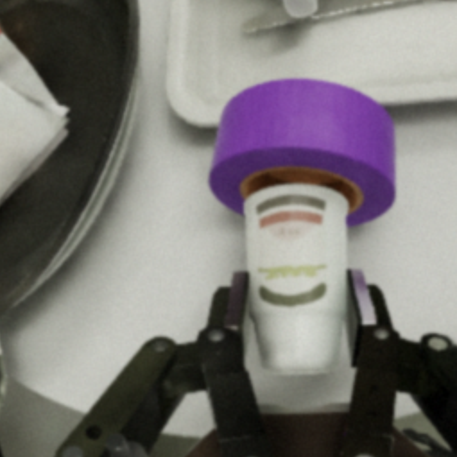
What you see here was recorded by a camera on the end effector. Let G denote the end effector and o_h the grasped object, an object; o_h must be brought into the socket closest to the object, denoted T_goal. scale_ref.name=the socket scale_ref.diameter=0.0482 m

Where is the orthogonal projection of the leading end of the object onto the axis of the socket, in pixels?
(300, 205)
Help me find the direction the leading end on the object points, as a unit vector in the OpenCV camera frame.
[-0.04, -0.92, 0.40]
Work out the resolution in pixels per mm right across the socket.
2.3
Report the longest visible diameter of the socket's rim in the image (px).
112 px
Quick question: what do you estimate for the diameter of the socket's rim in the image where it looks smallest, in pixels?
47 px
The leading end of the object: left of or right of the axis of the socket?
Left
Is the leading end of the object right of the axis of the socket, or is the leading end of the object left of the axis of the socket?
Left
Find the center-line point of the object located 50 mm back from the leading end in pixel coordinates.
(298, 321)
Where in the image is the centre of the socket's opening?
(301, 196)
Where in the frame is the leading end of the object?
(295, 205)
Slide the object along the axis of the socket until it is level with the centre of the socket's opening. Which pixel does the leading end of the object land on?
(296, 196)
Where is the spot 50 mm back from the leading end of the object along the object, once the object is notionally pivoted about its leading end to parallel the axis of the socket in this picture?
(285, 321)
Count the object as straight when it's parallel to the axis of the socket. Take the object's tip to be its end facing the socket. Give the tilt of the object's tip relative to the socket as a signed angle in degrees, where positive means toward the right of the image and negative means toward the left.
-6°
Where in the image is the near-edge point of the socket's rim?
(304, 170)
